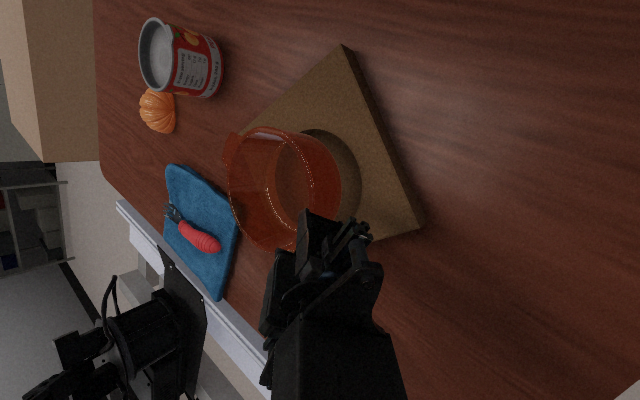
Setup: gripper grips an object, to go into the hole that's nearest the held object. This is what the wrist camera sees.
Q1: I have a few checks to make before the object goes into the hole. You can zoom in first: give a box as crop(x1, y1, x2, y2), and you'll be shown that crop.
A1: crop(250, 110, 460, 320)
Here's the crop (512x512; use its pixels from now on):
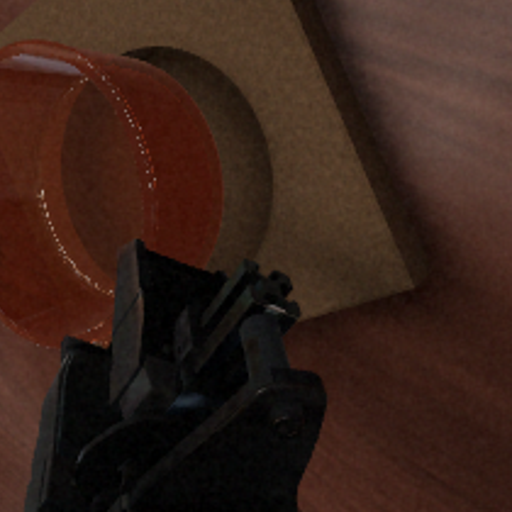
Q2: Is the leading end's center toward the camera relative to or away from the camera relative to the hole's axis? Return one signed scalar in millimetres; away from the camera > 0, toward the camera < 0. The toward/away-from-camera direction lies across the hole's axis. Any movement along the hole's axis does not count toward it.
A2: +5.2
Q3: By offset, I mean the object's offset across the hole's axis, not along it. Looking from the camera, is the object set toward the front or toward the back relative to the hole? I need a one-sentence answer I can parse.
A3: It is set toward the back.
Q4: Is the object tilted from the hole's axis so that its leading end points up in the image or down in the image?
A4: down
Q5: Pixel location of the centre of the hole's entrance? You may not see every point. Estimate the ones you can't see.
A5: (155, 180)
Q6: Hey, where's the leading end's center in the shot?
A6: (122, 185)
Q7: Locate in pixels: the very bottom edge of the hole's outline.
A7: (182, 305)
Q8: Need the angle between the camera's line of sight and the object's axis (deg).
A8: 42.0°
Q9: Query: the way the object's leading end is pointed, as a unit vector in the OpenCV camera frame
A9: [0.60, -0.14, 0.78]
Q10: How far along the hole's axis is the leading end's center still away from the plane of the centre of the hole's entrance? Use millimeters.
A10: 11.5 mm
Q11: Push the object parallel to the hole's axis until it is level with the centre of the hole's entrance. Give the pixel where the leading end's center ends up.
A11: (143, 181)
